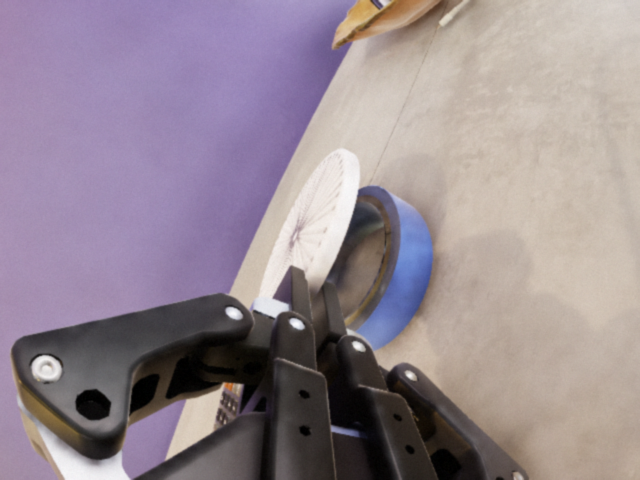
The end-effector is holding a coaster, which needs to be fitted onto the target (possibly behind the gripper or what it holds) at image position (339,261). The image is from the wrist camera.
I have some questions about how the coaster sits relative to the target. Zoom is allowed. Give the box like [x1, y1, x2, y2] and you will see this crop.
[160, 140, 490, 470]
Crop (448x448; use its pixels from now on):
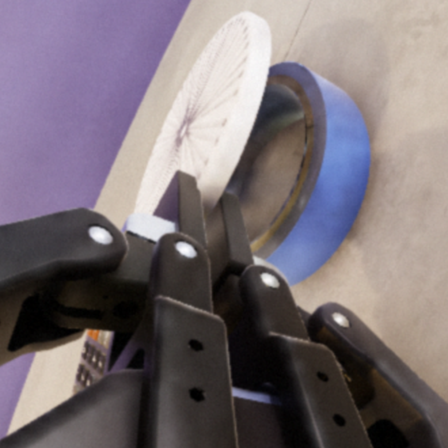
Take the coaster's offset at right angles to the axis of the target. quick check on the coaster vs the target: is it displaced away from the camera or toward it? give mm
toward the camera, 1.8 mm
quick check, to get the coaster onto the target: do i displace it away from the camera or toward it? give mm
away from the camera, 1.8 mm
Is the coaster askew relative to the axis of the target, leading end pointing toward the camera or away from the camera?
toward
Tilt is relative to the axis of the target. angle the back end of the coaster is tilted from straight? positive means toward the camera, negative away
-10°
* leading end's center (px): [201, 139]
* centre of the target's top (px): [243, 164]
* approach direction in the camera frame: [0.81, 0.38, 0.44]
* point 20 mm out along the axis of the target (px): [203, 146]
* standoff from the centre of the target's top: 23.0 mm
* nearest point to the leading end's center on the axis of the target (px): [197, 143]
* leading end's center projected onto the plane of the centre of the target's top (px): [247, 160]
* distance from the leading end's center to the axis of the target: 2.8 mm
